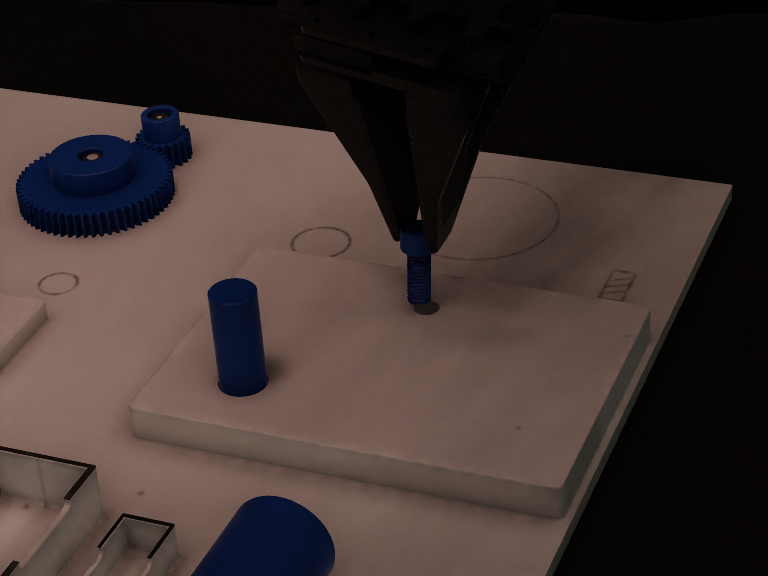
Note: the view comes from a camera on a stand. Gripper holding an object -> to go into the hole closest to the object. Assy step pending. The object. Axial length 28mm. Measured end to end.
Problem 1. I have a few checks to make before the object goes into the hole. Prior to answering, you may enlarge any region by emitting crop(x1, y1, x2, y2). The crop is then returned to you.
crop(360, 220, 480, 340)
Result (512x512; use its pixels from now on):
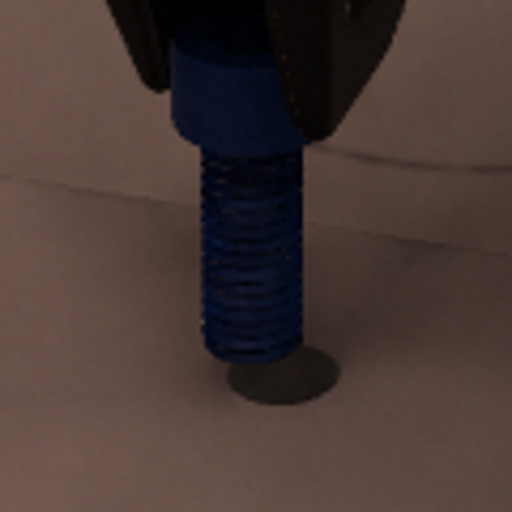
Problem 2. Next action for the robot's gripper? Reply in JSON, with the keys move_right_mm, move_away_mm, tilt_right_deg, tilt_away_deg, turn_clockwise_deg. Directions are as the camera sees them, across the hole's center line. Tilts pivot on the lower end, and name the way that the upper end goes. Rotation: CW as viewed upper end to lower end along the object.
{"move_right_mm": 2.4, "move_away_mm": 0.2, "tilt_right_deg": -3, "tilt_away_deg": -4, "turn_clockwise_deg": 0}
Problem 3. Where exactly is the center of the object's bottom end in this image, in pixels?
(252, 340)
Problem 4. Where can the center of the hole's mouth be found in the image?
(283, 373)
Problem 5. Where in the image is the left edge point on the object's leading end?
(200, 341)
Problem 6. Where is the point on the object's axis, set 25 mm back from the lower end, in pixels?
(250, 68)
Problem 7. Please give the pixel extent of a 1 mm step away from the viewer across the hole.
6.7
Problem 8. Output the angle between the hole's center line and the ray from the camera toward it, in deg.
57°
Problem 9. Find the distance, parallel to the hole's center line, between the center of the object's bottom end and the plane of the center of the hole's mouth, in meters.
0.004 m
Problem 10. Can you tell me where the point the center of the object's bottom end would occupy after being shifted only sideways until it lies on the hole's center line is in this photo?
(281, 336)
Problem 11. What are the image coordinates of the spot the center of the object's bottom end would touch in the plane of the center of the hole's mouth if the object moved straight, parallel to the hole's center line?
(254, 376)
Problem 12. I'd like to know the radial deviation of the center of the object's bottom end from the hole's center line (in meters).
0.002 m
